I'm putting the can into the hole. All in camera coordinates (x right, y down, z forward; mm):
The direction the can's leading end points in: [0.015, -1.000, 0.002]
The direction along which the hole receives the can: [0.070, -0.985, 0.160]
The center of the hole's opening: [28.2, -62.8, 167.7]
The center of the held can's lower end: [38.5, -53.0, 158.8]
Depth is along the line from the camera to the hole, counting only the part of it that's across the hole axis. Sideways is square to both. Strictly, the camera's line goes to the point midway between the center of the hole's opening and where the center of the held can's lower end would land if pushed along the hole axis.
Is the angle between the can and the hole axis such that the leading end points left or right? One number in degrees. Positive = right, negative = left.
-1
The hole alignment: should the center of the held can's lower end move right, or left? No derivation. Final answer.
Left
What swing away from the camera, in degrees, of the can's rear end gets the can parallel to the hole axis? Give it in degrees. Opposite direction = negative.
-10
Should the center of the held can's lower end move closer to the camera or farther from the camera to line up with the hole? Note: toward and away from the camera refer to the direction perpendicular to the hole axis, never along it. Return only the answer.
Farther
